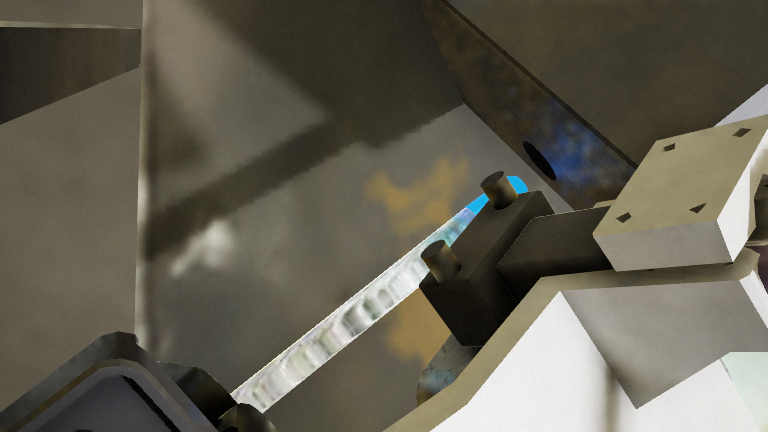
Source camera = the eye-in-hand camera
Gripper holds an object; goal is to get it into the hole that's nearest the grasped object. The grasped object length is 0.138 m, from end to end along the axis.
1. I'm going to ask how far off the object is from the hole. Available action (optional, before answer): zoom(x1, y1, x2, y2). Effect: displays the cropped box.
zoom(410, 90, 610, 290)
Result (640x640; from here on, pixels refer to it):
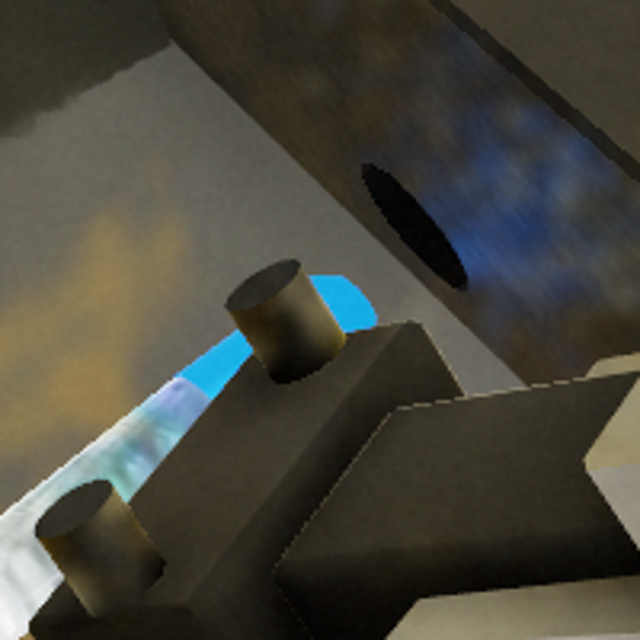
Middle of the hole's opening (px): (414, 226)
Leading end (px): (355, 300)
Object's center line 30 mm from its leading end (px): (59, 537)
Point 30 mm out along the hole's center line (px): (109, 468)
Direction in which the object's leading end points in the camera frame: [0.78, -0.61, 0.14]
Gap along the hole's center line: 6.7 mm
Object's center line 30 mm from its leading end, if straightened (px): (54, 538)
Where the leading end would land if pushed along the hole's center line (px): (421, 247)
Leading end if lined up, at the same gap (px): (346, 280)

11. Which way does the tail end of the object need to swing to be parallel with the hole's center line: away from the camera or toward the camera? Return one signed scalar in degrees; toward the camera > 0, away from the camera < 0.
-8

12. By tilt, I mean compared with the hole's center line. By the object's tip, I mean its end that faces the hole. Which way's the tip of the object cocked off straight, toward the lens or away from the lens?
Away

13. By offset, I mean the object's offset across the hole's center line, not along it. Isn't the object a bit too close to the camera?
No

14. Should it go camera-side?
Yes.
